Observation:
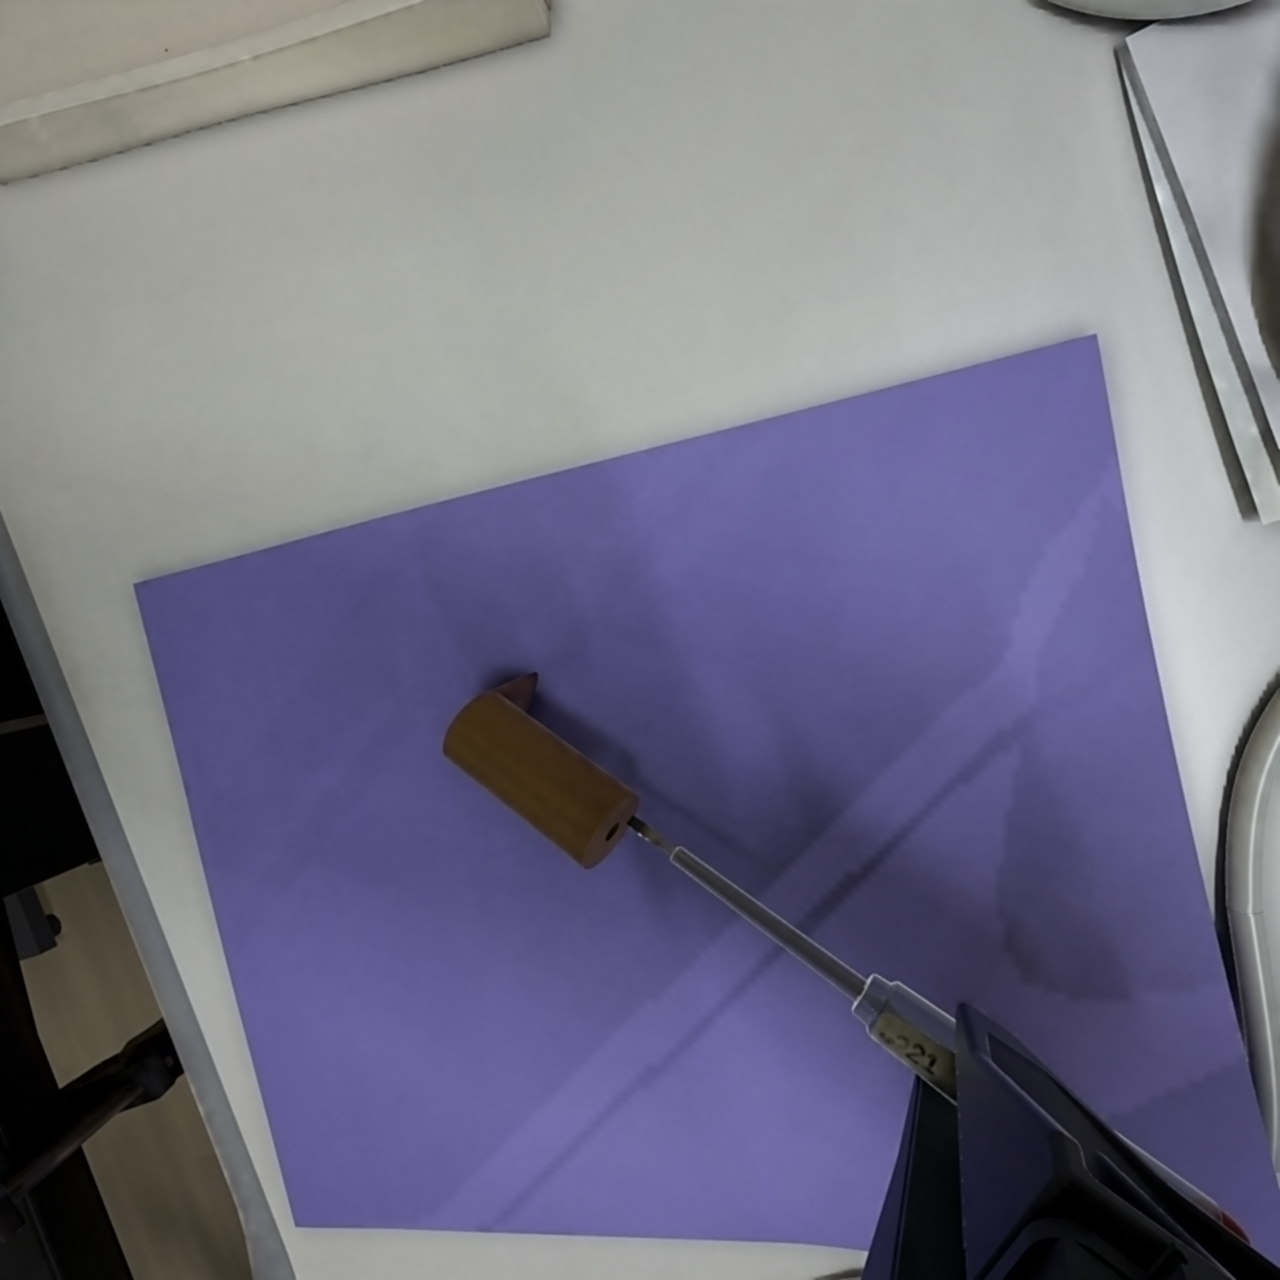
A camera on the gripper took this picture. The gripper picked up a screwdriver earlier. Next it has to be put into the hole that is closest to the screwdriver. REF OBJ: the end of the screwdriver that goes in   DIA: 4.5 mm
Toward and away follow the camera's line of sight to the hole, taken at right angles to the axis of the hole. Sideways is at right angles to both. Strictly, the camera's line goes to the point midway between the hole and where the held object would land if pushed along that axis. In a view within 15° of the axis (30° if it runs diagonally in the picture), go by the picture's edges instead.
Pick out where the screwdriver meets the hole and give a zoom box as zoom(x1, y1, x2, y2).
zoom(570, 760, 730, 920)
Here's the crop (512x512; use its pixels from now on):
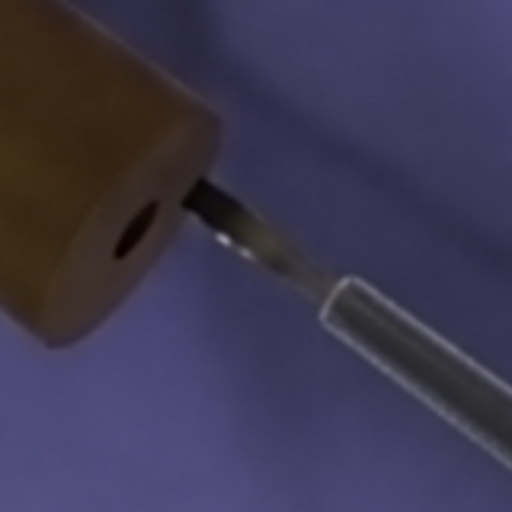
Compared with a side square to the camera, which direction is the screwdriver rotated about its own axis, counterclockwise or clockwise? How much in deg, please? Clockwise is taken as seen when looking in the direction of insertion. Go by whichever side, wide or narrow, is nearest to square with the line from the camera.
12° clockwise
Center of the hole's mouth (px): (136, 229)
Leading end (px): (190, 190)
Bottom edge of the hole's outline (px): (115, 260)
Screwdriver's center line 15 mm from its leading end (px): (342, 302)
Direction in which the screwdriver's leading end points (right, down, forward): [-0.79, -0.49, 0.37]
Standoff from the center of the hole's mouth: 1.8 mm
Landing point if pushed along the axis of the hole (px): (172, 177)
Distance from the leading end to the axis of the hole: 5.0 mm
